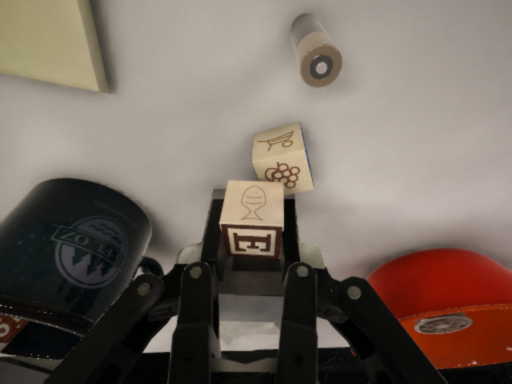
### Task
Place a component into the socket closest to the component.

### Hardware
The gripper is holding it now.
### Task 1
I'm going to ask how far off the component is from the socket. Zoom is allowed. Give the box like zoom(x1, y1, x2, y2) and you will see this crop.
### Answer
zoom(180, 190, 300, 310)
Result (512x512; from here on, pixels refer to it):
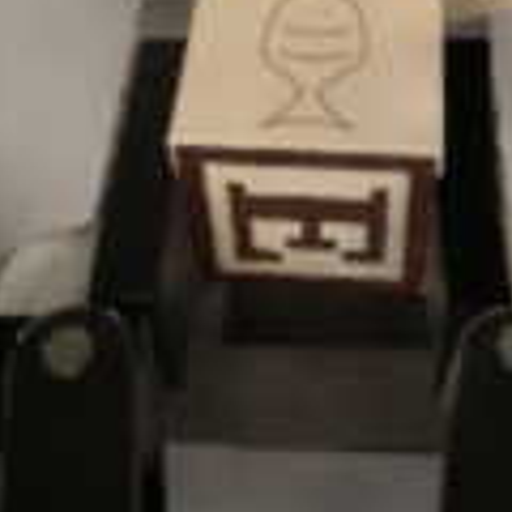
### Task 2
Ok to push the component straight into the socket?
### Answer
Yes. It's lined up and straight, so push it straight in.
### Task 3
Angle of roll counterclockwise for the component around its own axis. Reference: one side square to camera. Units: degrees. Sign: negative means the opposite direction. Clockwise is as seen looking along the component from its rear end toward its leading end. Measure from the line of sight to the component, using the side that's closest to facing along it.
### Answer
-5.3
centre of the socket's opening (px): (324, 245)
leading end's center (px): (318, 194)
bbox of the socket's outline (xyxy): [201, 155, 439, 348]
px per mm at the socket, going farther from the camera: 6.0
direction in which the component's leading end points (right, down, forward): [0.01, 0.70, 0.71]
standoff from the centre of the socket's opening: 11.4 mm
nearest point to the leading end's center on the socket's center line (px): (321, 197)
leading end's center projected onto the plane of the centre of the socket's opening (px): (320, 242)
